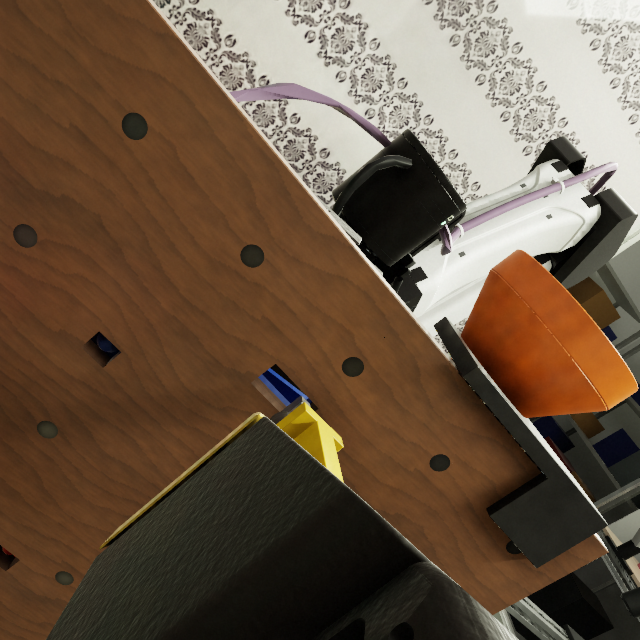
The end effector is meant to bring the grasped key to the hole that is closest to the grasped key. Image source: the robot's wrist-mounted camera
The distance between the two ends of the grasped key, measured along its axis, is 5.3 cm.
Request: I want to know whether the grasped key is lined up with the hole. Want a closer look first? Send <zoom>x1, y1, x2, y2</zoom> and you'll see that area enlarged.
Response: <zoom>210, 340, 360, 490</zoom>
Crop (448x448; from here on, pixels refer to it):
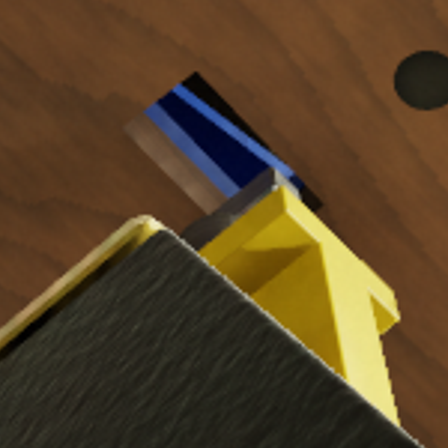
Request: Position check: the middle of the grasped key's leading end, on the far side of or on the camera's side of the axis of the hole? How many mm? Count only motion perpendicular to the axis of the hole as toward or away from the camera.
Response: Far side, 2.6 mm
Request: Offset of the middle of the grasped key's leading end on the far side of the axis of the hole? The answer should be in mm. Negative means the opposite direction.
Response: 2.6
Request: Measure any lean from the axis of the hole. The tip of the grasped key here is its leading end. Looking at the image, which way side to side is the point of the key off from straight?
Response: Left
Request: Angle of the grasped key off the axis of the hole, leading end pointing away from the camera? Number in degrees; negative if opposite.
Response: 1.9
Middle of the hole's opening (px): (224, 166)
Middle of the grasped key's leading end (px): (218, 232)
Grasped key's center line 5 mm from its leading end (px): (220, 262)
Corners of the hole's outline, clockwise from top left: (123, 127), (195, 71), (323, 204), (251, 256)
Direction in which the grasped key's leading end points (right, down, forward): [-0.11, -0.36, 0.93]
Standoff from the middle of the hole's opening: 7.1 mm
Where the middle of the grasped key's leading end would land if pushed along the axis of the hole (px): (224, 191)
